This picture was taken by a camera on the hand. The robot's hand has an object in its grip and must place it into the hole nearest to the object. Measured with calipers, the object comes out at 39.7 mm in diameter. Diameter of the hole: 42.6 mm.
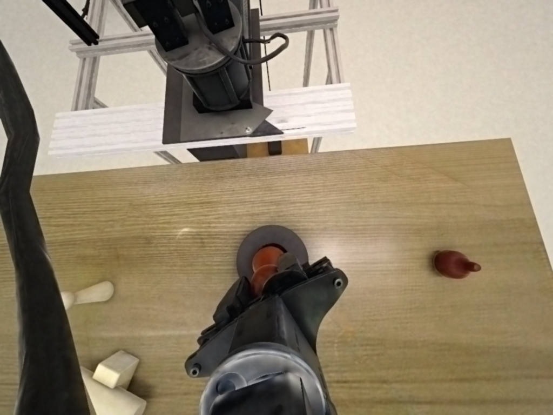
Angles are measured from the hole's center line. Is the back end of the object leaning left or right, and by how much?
Right, 6°
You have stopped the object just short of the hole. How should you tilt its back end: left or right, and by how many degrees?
Left, 6°
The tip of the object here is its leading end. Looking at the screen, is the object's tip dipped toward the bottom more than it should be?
No
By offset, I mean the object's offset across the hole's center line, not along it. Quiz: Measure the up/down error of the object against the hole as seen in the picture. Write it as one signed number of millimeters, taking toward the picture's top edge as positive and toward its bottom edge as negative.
-1.8 mm
